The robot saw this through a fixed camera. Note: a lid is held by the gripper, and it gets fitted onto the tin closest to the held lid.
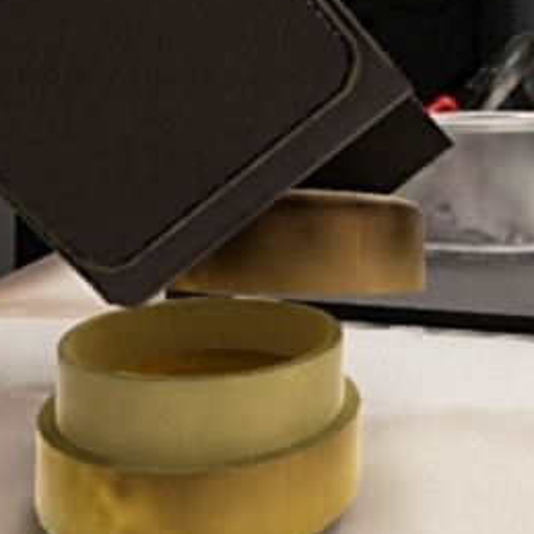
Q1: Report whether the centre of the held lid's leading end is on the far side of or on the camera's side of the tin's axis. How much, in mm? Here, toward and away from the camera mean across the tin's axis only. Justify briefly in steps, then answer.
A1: Leading end at (266,284), tin at (205,330)
Gap along the axis ≈ 4.7 mm
Pushed straight on, it lands at (266,335)
Its miss has a component of 7.2 px towards the camera
Scale that way ≈ 3.14 px/mm
Offset = 7.2 / 3.14 = 2.3 mm
So: camera's side, 2.3 mm
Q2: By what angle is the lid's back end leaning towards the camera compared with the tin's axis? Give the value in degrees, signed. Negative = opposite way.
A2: -11
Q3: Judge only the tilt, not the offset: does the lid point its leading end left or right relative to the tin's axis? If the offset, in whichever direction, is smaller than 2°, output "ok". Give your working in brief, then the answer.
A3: Leading end at (266,284)
10 mm back along its center line: (270,178)
If it were straight, that would be at (266,178)
The difference has a component of 5.0 px right
At about 10.37 px/mm, that's 5.0 / 10.37 = 0.5 mm
Its back end leans asin(0.5 / 10) = 3° that way, so its leading end points left
So: left
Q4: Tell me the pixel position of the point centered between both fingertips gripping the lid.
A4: (325,208)
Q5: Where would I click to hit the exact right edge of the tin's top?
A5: (343,324)
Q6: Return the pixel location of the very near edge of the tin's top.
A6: (198,381)
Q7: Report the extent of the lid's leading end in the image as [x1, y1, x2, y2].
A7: [102, 278, 424, 294]
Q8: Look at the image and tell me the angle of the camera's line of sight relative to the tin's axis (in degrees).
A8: 74°
